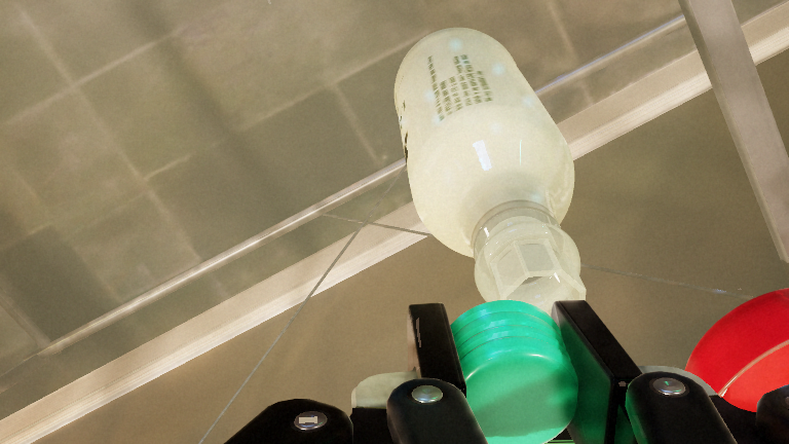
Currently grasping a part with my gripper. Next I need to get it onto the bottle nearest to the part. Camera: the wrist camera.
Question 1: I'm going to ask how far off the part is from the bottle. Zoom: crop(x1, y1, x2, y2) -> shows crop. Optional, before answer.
crop(330, 114, 660, 444)
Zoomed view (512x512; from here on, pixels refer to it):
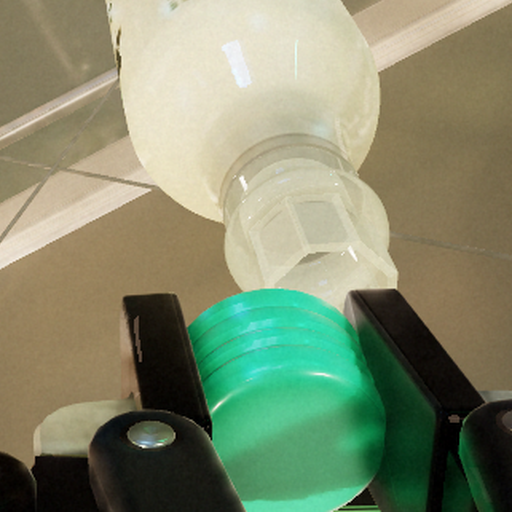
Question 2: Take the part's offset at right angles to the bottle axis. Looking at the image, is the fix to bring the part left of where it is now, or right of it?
The fix is to bring it right.
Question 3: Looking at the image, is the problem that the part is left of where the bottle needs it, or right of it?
It's left of it.
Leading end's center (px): (264, 364)
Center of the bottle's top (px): (329, 300)
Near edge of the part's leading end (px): (237, 289)
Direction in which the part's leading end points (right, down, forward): [-0.05, -0.48, 0.88]
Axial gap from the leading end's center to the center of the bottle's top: 12.7 mm
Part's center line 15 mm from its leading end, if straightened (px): (284, 437)
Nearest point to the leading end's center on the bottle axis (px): (350, 352)
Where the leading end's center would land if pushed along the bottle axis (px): (249, 311)
